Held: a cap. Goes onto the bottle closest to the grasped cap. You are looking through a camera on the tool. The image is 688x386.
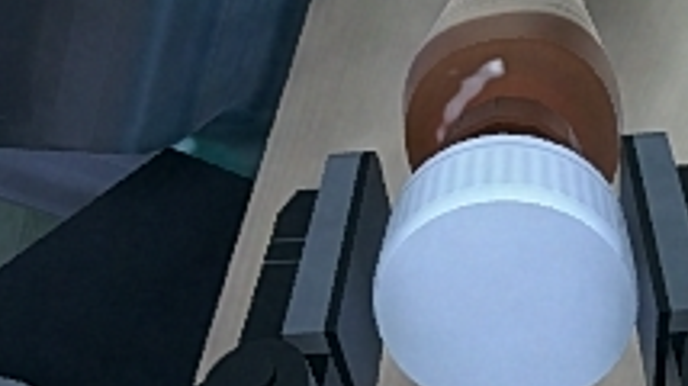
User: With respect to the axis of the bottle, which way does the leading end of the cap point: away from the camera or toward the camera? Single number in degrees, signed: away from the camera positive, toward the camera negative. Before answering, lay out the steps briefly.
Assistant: If it were straight, the cap would be seen about 23° from end-on
It's seen about 31° from end-on
Its rear end leans 31 - 23 = 8° away from the camera, so its leading end points toward the camera
So: -8

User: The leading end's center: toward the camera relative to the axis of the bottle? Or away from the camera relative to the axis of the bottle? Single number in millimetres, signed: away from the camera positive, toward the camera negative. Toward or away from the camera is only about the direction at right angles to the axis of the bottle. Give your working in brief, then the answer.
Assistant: Leading end at (507, 238), bottle at (509, 190)
Gap along the axis ≈ 39.5 mm
Pushed straight on, it lands at (513, 163)
Its miss has a component of 27.9 px toward the camera
Scale that way ≈ 4.51 px/mm
Offset = 27.9 / 4.51 = 6.2 mm
So: -6.2

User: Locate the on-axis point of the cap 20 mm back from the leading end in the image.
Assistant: (506, 310)

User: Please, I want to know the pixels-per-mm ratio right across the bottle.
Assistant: 4.7

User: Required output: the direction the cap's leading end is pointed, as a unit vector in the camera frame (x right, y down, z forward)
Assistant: [-0.01, -0.46, 0.89]

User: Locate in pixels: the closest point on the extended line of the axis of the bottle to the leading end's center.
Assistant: (502, 272)

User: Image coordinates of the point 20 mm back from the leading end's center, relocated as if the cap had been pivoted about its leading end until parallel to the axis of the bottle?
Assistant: (503, 294)
